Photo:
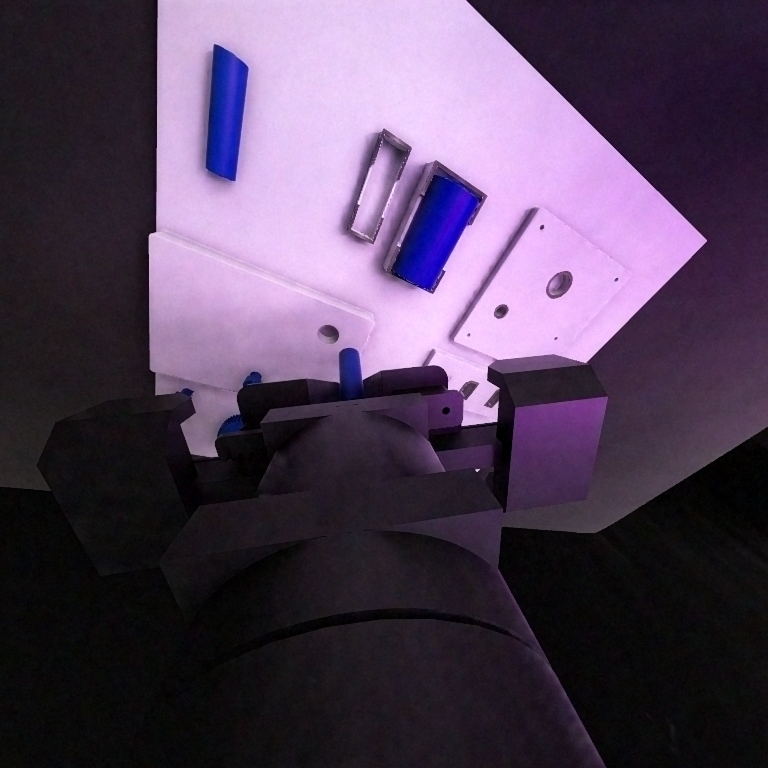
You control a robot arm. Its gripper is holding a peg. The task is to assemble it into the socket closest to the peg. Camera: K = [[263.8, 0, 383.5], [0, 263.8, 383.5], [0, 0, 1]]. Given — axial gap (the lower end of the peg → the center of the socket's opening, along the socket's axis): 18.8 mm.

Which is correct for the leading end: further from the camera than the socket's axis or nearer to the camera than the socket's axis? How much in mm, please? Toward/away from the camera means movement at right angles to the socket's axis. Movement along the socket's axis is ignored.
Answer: further, 7.2 mm
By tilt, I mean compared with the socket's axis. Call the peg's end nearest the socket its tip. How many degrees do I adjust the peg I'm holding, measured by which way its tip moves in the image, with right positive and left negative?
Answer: 2°
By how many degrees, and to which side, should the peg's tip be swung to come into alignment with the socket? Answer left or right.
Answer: 2 degrees, right
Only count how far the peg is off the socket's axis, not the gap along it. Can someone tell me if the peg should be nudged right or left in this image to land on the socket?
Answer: It should be nudged left.
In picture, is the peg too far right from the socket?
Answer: Yes
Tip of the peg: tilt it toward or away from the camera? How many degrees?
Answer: Away, 12°
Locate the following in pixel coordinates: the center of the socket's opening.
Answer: (328, 335)
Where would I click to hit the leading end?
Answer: (349, 355)
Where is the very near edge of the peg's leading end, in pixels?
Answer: (349, 347)
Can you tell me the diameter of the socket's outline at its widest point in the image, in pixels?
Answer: 22 px
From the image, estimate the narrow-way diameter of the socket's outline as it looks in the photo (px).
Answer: 19 px
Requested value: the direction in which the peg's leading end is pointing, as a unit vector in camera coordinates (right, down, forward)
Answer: [-0.14, -0.74, 0.66]
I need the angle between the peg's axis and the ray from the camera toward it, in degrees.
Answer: 42°
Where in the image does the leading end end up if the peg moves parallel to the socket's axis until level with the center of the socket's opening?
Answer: (348, 344)
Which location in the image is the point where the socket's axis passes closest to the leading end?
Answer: (327, 346)
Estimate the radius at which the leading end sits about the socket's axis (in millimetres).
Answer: 17.8 mm
